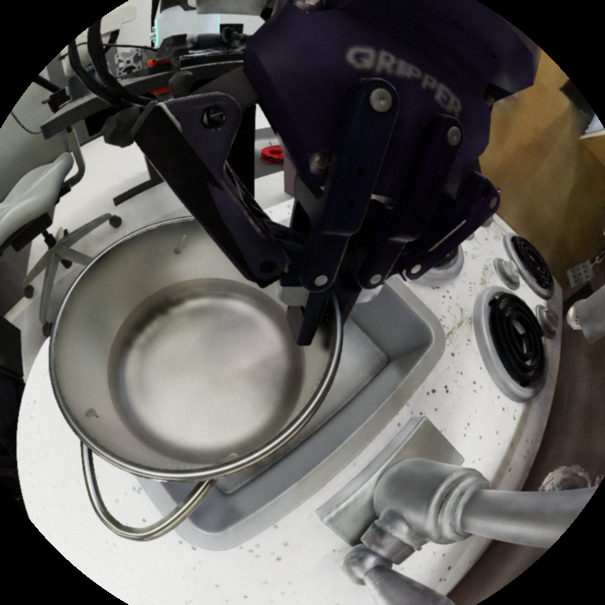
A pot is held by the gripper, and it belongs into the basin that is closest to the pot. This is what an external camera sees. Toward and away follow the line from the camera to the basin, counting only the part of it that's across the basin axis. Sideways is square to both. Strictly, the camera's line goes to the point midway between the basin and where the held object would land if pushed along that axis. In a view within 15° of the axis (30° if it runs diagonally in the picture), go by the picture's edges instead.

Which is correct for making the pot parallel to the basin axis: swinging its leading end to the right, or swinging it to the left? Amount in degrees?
right, 6°

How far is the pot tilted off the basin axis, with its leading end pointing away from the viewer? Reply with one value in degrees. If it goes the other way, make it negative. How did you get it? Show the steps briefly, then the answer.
Leading end at [204, 366]
50 mm back along its center line: [184, 316]
If it were straight, that would be at [176, 332]
The difference has a component of 13.4 px away from the viewer
At about 2.06 px/mm, that's 13.4 / 2.06 = 6.5 mm
Its upper end leans asin(6.5 / 50) = 7° that way, so its leading end points toward the viewer
So: -7

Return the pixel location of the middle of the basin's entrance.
[267, 346]

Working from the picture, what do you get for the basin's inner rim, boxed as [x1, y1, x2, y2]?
[94, 217, 439, 541]

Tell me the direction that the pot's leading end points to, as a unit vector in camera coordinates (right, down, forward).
[-0.16, 0.64, 0.75]

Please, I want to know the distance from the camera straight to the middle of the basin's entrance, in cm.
16.1 cm

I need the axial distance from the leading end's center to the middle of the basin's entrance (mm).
11.9 mm

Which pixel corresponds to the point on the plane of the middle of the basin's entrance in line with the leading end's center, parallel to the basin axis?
[209, 371]

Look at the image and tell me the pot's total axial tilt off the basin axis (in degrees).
9°
